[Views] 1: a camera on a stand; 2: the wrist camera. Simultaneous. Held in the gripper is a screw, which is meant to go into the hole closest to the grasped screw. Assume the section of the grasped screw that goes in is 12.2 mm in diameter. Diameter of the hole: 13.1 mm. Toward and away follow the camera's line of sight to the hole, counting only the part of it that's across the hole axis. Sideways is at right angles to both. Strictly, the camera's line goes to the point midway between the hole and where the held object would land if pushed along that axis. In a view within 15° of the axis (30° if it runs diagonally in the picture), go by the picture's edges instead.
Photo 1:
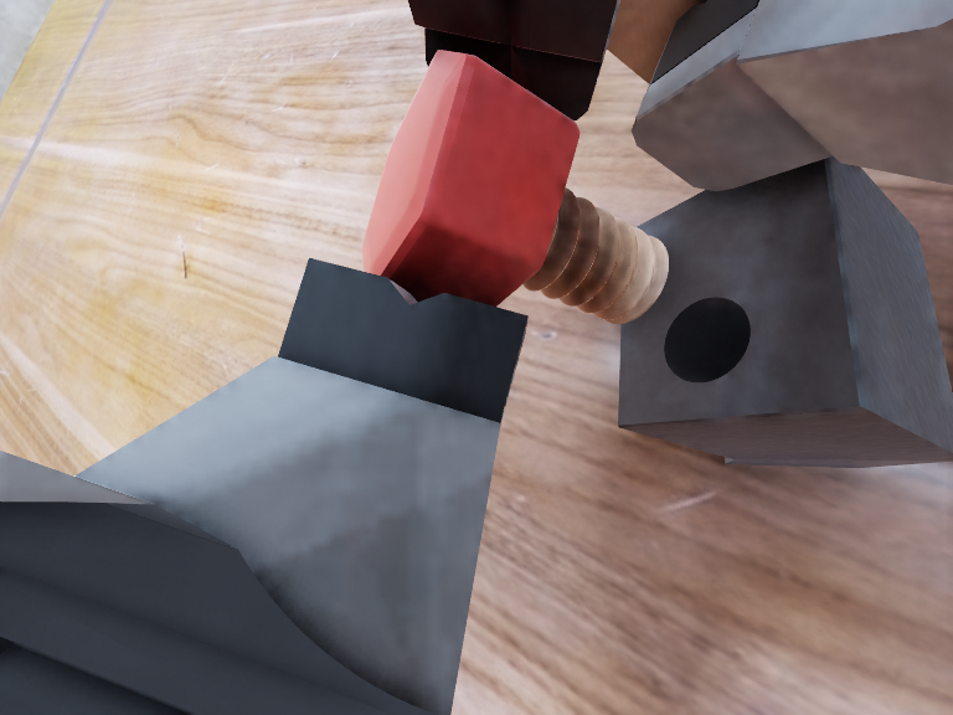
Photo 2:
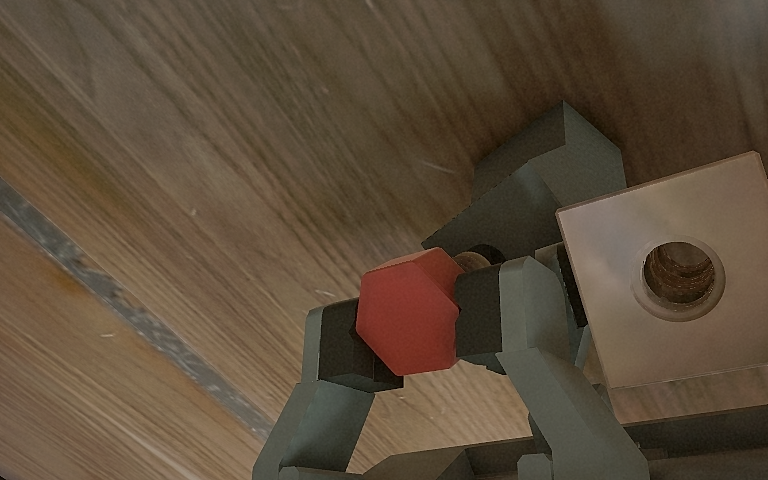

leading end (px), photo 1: (633, 282)
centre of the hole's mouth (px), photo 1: (703, 339)
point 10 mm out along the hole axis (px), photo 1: (660, 318)
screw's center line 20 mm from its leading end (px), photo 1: (512, 224)
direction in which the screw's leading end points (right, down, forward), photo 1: [0.85, 0.25, 0.46]
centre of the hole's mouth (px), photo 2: (484, 268)
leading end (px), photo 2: (472, 275)
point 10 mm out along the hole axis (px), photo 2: (470, 279)
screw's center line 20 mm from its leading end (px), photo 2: (435, 300)
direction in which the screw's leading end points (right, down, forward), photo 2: [0.52, -0.23, 0.82]
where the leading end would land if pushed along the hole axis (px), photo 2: (494, 259)
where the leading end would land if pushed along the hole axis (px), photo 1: (699, 316)
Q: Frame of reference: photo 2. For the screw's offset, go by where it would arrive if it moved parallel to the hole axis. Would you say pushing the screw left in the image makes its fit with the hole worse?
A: No
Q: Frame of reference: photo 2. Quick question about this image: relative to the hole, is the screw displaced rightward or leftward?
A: It's displaced rightward.
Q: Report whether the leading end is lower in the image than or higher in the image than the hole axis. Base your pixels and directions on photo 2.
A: higher
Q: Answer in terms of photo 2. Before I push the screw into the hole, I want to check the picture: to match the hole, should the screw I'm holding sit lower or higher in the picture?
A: lower
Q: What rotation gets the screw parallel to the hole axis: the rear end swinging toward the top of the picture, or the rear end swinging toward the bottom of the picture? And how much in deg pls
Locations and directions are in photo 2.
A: 0°
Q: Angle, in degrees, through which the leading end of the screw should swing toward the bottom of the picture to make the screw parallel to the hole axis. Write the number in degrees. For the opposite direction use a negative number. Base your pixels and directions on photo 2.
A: 0
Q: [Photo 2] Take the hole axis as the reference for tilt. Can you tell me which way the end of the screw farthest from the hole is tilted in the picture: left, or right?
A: Left
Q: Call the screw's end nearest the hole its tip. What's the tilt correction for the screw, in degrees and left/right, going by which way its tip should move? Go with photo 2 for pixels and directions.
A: 2° left
